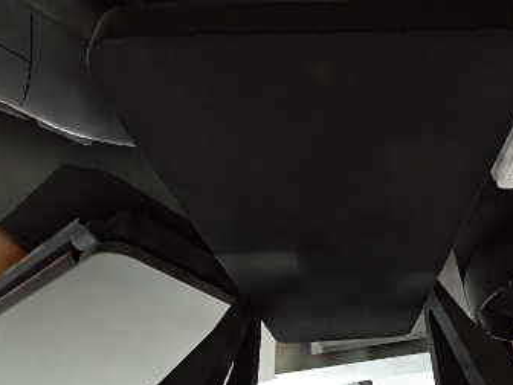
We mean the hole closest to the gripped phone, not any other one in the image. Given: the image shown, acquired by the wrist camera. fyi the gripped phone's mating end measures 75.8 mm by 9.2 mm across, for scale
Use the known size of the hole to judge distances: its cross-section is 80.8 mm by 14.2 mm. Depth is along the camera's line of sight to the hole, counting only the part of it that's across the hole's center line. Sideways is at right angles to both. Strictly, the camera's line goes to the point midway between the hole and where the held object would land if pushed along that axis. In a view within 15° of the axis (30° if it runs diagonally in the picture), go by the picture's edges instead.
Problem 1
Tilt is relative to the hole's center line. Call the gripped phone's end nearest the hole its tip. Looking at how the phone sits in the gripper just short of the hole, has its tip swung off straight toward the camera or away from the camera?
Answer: Its tip has swung 10° away from the camera.
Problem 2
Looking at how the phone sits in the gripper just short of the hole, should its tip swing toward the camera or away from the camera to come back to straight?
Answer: Its tip should swing 10° toward the camera.
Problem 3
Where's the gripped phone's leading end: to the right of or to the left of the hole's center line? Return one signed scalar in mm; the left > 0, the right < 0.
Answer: 17.2
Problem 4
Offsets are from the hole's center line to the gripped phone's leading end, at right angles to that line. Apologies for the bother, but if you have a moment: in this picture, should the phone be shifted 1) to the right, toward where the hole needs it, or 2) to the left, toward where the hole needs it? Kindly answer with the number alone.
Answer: 1
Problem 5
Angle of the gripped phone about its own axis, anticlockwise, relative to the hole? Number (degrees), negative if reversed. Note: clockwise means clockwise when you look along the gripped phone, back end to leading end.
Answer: -1
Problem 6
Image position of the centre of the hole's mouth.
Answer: x=376, y=333
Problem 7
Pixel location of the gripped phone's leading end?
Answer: x=343, y=333
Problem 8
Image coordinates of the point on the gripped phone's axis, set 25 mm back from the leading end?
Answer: x=342, y=318
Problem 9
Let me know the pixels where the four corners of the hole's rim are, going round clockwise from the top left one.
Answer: x=310, y=332, x=443, y=311, x=448, y=333, x=311, y=354
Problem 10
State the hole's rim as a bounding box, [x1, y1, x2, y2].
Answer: [310, 311, 448, 354]
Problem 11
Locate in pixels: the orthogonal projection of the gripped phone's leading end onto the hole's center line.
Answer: x=374, y=327
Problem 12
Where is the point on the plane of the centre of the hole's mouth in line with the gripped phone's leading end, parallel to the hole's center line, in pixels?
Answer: x=346, y=338
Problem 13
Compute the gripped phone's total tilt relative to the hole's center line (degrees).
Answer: 13 degrees
